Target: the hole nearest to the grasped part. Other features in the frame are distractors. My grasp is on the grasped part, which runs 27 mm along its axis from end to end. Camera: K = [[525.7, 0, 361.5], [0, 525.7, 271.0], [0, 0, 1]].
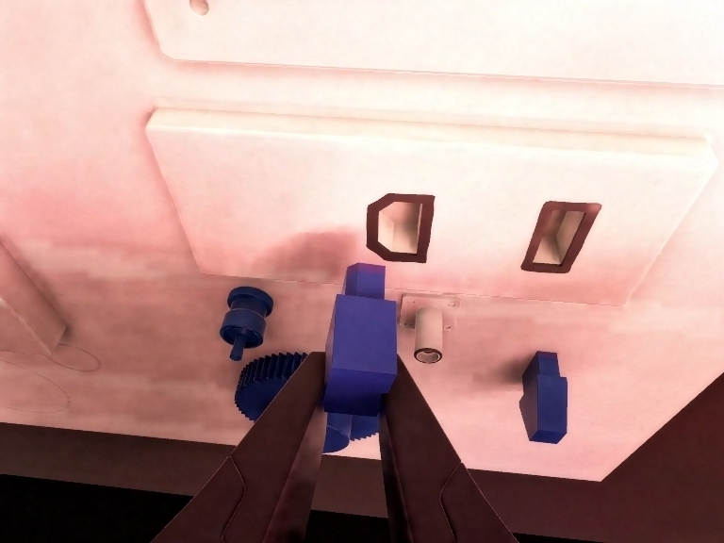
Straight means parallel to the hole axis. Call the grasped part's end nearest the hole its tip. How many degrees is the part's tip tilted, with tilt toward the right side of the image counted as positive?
-3.8°
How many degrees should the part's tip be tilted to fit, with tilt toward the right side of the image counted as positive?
3.8°
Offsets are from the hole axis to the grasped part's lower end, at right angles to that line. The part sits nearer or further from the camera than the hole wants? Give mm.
Further, 3.2 mm.
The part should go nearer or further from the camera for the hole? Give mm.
Nearer, 3.2 mm.
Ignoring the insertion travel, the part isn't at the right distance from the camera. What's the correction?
Bring it closer to the camera.
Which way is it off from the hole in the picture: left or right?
Left
